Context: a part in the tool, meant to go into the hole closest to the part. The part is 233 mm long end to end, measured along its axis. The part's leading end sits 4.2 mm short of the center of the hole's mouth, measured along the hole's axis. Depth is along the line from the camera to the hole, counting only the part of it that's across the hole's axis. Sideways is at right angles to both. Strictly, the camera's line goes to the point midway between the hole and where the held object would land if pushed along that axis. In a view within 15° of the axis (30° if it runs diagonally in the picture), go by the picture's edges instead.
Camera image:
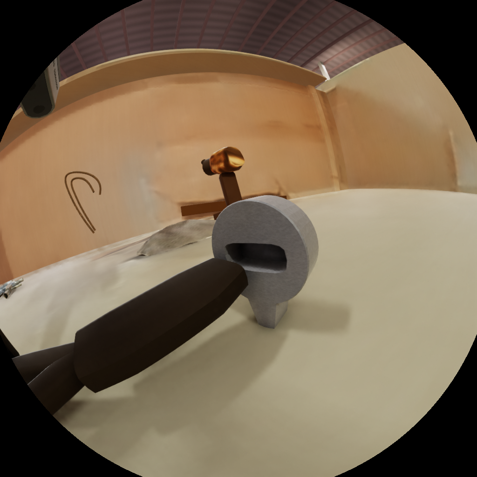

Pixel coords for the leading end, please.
(227, 271)

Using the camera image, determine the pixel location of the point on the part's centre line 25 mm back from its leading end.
(189, 297)

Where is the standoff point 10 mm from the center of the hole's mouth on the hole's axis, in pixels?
(240, 266)

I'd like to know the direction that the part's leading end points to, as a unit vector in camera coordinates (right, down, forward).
[0.66, -0.38, 0.65]

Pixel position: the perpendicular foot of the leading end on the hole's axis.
(247, 261)

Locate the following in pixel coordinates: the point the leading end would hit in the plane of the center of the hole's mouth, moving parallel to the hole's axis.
(232, 267)

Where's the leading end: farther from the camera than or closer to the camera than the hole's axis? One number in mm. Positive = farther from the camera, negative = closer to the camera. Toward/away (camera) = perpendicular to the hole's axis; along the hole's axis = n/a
+15.5

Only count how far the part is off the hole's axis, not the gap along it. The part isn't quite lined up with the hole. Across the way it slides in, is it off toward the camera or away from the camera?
away

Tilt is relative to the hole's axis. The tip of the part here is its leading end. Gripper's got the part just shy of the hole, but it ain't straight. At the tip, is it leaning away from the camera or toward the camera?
Toward

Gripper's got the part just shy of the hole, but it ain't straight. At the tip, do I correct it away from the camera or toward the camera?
Away

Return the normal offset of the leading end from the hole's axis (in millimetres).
15.6
